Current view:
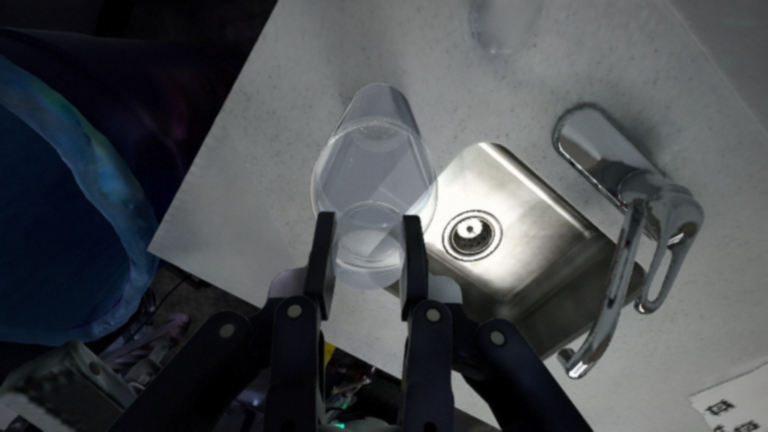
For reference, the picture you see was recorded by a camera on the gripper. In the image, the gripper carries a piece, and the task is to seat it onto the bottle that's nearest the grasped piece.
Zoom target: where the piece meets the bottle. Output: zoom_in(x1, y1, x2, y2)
zoom_in(300, 160, 460, 320)
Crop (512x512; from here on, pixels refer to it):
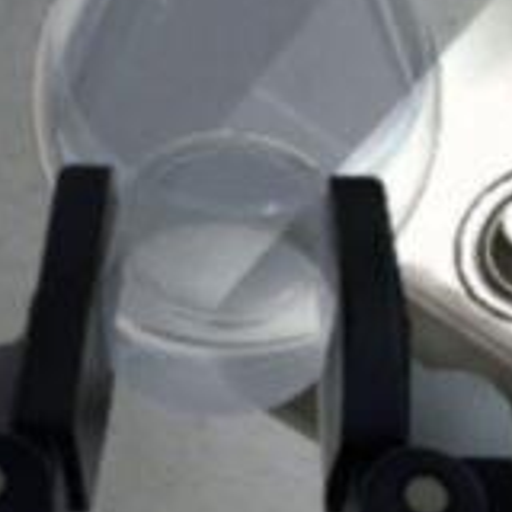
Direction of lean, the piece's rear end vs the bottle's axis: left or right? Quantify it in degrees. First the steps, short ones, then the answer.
Leading end at (222, 242)
10 mm back along its center line: (220, 287)
If it were straight, that would be at (219, 285)
The difference has a component of 1.4 px right
At about 8.08 px/mm, that's 1.4 / 8.08 = 0.2 mm
Its rear end leans asin(0.2 / 10) = 1° that way, so its leading end points left
Answer: 1° right
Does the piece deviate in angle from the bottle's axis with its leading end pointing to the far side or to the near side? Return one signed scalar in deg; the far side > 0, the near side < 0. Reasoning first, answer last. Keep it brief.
If it were straight, the piece would be seen about 32° from end-on
It's seen about 33° from end-on
Its rear end leans 33 - 32 = 1° to the far side, so its leading end points to the near side
Answer: -1
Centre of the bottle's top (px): (227, 250)
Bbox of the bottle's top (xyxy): [104, 139, 351, 349]
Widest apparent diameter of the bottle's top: 247 px
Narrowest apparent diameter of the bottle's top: 209 px
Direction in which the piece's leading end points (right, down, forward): [-0.01, -0.50, 0.87]
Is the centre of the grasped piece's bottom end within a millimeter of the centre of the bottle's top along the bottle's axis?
Yes
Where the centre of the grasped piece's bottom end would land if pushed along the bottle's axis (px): (222, 239)
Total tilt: 2°
